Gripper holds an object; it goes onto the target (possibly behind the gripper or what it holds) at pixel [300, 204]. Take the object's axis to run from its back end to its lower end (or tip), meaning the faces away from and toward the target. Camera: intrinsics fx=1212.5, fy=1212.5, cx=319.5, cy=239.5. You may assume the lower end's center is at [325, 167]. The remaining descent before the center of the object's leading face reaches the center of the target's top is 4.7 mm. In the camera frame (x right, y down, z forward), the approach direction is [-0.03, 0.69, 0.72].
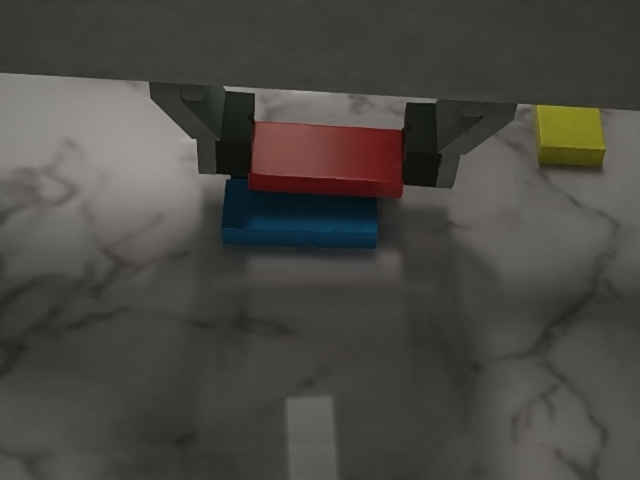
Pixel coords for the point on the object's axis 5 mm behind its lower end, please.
[326, 156]

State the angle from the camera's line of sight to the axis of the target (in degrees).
45.2°

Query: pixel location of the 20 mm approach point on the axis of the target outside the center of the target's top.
[301, 151]

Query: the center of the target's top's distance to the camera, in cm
33.9 cm

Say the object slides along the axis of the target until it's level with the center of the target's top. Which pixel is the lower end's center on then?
[325, 179]

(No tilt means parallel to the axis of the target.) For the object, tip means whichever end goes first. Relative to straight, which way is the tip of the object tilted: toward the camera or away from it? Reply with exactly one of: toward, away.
away

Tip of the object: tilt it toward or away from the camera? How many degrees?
Toward, 8.6°

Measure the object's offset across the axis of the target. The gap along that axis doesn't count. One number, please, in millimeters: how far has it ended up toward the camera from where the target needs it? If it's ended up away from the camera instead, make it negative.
-10.6 mm

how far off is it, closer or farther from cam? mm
farther, 10.6 mm

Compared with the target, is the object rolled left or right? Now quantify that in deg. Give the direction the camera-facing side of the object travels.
Left, 0.7°

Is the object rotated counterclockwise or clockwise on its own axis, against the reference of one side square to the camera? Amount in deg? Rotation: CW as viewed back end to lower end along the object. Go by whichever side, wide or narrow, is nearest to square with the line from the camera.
Counterclockwise, 2.1°

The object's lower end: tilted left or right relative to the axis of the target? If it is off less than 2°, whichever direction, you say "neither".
neither
